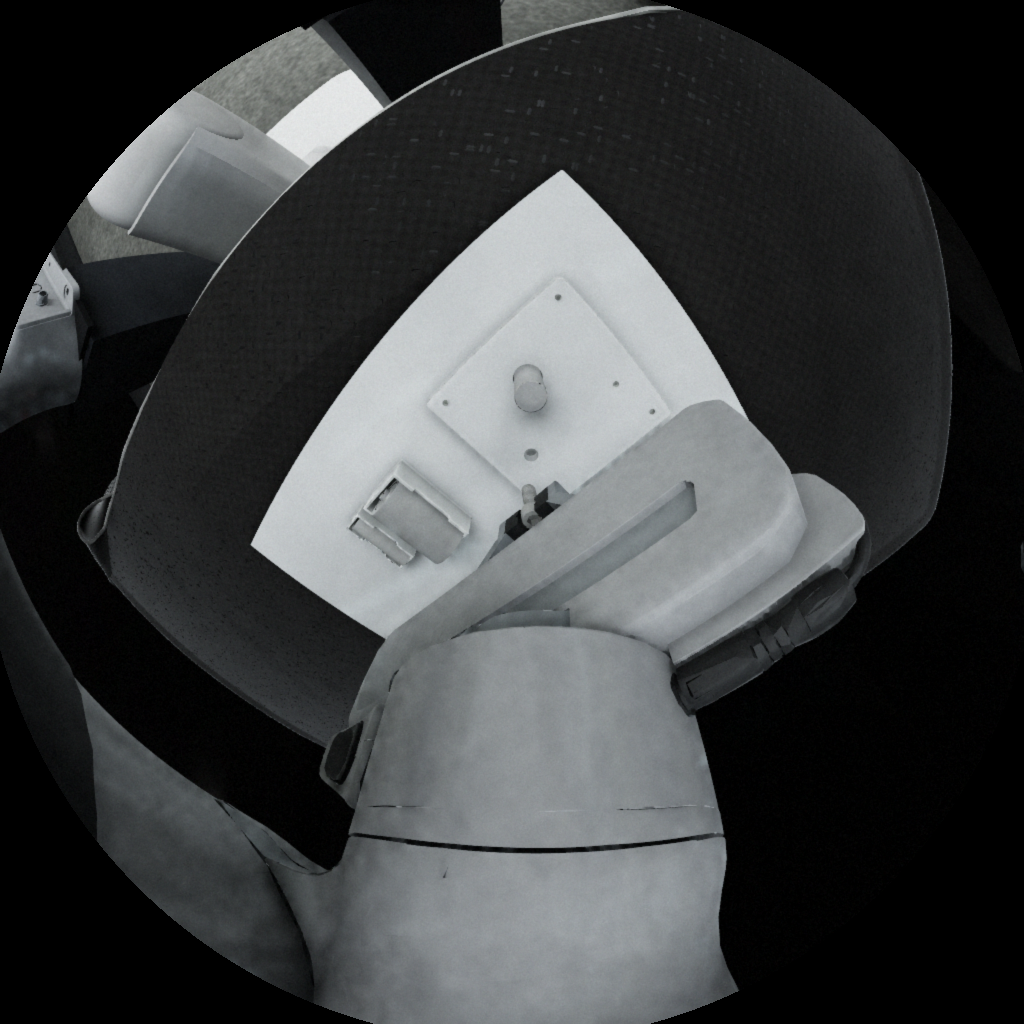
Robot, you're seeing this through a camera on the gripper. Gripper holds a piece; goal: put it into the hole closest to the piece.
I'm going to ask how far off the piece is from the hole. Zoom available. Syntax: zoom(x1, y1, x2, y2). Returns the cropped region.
zoom(460, 420, 570, 530)
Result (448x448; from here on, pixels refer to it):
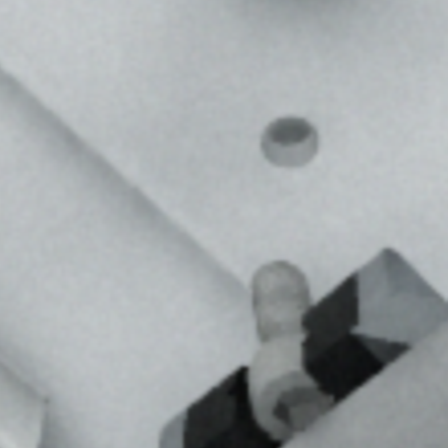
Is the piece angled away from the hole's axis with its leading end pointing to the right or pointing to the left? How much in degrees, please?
Left, 4°
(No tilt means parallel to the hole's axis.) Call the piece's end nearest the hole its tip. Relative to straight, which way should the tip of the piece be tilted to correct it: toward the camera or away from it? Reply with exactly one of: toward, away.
away
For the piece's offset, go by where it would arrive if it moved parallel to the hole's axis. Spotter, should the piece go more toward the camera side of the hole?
Yes
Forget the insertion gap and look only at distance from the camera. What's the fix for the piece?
Move it toward the camera.
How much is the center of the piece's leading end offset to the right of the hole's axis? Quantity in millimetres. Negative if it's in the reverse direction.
-3.5
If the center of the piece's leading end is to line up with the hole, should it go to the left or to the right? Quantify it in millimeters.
Right, 3.5 mm
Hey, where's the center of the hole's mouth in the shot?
(290, 143)
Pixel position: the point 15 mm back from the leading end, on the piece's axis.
(290, 346)
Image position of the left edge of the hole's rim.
(261, 145)
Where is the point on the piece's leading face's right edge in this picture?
(307, 280)
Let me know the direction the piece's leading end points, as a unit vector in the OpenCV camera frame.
[-0.07, -0.61, 0.79]
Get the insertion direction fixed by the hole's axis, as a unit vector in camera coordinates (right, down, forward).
[0.00, -0.55, 0.84]
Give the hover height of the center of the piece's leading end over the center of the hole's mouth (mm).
27.5 mm
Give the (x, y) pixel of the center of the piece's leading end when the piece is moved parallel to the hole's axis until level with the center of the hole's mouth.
(272, 198)
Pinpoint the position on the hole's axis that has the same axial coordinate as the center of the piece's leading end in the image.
(298, 224)
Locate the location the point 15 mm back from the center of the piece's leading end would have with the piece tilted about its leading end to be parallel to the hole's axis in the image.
(282, 339)
